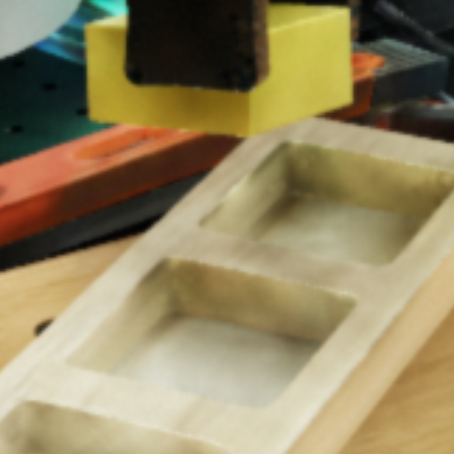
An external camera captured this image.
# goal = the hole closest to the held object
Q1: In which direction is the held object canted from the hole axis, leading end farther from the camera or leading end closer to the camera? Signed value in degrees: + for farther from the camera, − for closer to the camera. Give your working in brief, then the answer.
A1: If it were straight, the held object would be seen about 65° from end-on
It's seen about 79° from end-on
Its tail end leans 79 - 65 = 14° farther from the camera, so its leading end points closer to the camera
Answer: -14

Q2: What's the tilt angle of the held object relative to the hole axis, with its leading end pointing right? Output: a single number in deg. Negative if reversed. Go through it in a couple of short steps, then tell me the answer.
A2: Leading end at (221, 113)
10 mm back along its center line: (218, 51)
If it were straight, that would be at (219, 55)
The difference has a component of 0.6 px left
At about 6.31 px/mm, that's 0.6 / 6.31 = 0.1 mm
Its tail end leans asin(0.1 / 10) = 1° that way, so its leading end points right
Answer: 1

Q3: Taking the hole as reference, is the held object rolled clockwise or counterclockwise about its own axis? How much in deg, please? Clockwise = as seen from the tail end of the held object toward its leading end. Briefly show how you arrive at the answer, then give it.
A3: Across its leading end, its midline runs from (143, 105) to (304, 121)
Matched to the hole, that would run from (133, 109) to (313, 117)
So it's rolled about 11° clockwise
Answer: clockwise, 11 degrees

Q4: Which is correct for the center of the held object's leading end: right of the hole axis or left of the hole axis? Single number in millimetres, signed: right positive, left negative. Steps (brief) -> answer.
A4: Leading end at (221, 113), hole at (213, 329)
Gap along the axis ≈ 39.5 mm
Pushed straight in, it lands at (231, 326)
Its miss has a component of 17.4 px right
Scale that way ≈ 5.95 px/mm
Offset = 17.4 / 5.95 = 2.9 mm
Answer: 2.9
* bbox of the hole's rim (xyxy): [56, 257, 364, 410]
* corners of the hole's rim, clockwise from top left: (56, 363), (165, 257), (364, 296), (268, 410)
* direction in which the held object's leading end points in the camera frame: [0.04, 0.97, 0.24]
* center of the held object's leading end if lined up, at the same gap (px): (203, 116)
